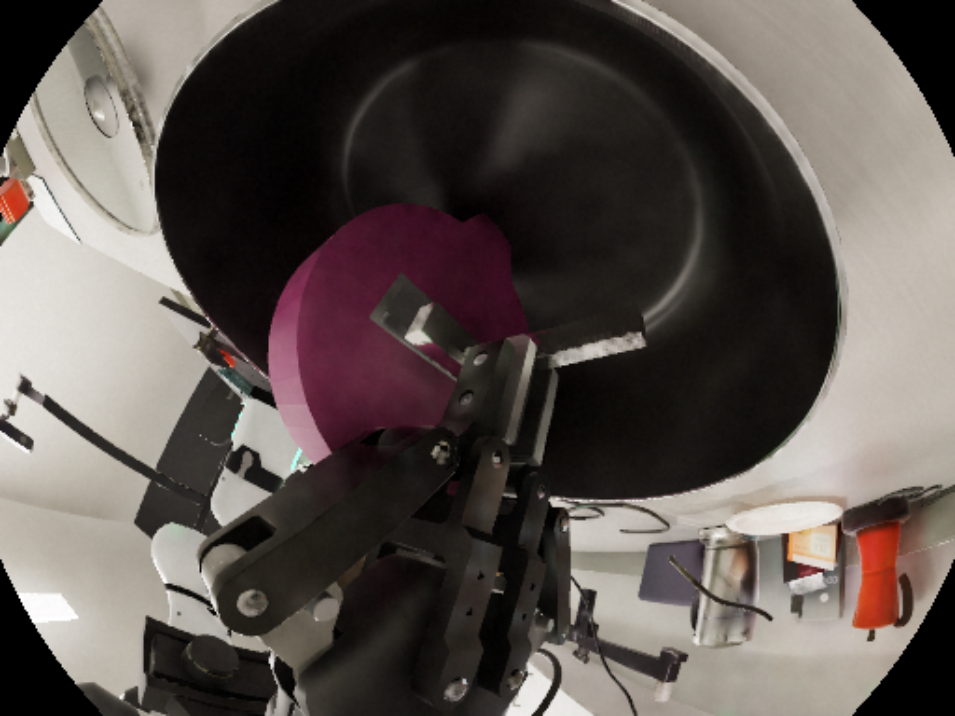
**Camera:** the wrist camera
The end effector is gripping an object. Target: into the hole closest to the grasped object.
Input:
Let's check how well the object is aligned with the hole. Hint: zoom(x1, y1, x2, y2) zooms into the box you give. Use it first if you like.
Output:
zoom(190, 40, 670, 520)
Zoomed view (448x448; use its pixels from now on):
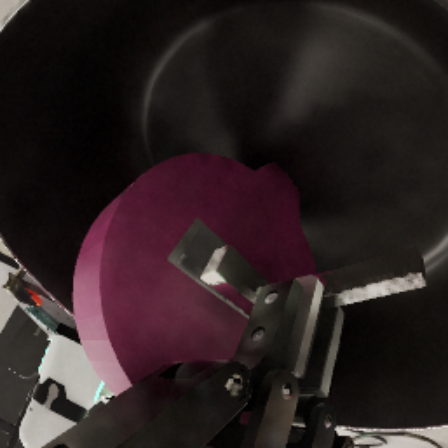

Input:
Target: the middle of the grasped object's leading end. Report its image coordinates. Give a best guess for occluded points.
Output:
(254, 305)

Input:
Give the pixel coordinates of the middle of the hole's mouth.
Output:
(242, 289)

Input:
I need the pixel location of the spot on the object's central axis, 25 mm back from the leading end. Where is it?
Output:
(306, 290)

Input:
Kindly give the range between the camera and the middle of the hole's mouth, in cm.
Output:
13.9 cm

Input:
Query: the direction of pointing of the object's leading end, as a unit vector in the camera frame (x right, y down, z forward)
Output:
[-0.79, 0.24, 0.56]

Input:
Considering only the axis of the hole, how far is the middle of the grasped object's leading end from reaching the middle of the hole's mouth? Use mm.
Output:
5 mm

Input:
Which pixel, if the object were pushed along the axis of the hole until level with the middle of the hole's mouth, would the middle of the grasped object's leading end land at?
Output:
(245, 306)

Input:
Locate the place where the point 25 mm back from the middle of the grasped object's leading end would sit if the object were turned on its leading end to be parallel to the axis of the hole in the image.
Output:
(304, 297)

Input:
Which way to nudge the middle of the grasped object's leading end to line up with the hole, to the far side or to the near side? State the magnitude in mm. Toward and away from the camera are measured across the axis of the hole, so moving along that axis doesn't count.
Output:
0 mm

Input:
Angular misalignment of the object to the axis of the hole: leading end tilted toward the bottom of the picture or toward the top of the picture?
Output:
down

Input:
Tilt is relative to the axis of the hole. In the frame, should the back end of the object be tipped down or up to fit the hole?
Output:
down

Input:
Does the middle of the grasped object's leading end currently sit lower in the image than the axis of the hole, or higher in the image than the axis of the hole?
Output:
lower

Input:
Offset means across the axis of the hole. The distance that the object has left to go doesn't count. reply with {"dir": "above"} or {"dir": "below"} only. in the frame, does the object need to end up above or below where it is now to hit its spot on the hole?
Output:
{"dir": "above"}

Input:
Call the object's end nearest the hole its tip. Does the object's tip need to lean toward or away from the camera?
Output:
It needs to lean away from the camera.

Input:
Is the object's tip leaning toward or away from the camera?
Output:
It's leaning toward the camera.
